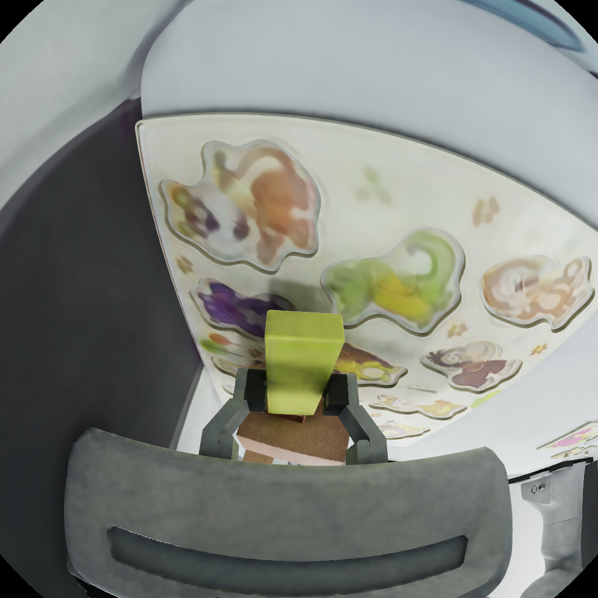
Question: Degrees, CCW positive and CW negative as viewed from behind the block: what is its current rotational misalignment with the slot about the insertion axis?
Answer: 13°
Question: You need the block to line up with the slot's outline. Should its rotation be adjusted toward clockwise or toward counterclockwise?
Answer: It should be adjusted toward clockwise.
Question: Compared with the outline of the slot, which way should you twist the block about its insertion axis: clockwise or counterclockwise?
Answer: Twist it clockwise.
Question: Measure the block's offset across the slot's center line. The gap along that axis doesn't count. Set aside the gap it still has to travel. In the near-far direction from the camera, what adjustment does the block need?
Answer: Move it nearer the camera.
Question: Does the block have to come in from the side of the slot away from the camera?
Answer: Yes
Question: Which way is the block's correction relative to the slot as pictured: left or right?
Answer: Left
